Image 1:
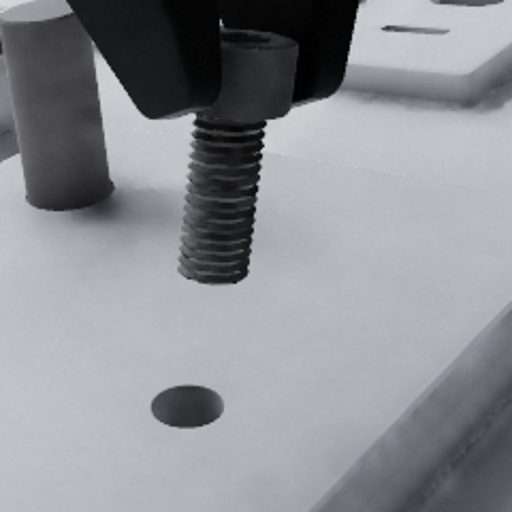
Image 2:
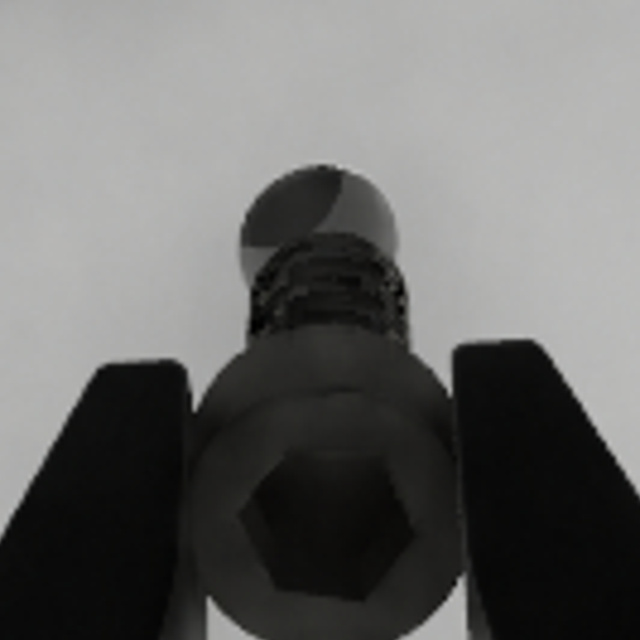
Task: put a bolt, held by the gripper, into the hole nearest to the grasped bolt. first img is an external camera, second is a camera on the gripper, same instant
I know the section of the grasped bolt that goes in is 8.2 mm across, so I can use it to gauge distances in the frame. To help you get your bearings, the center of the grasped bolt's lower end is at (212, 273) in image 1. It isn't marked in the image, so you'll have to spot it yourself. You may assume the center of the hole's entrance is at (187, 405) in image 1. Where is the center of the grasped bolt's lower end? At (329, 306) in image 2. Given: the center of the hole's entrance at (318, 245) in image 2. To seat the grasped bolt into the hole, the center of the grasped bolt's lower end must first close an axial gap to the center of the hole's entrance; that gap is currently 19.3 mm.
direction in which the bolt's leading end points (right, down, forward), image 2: [0.06, -0.18, 0.98]
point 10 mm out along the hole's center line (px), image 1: (180, 338)
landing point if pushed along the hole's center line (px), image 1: (225, 408)
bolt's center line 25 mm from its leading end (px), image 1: (235, 66)

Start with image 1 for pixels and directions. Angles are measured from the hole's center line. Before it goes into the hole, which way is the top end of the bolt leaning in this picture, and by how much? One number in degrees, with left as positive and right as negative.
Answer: -11°

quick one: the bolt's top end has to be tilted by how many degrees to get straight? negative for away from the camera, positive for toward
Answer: +7°

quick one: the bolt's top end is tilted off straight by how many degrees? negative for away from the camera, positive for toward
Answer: -7°
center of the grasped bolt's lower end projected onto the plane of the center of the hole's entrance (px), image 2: (254, 197)

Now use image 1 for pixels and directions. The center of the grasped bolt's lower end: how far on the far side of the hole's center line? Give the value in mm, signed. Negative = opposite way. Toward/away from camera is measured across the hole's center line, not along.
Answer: -1.0

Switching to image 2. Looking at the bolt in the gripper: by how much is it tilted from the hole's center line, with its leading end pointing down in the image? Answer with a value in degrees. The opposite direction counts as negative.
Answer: -1

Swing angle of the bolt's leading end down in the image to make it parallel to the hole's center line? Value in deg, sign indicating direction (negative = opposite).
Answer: 1
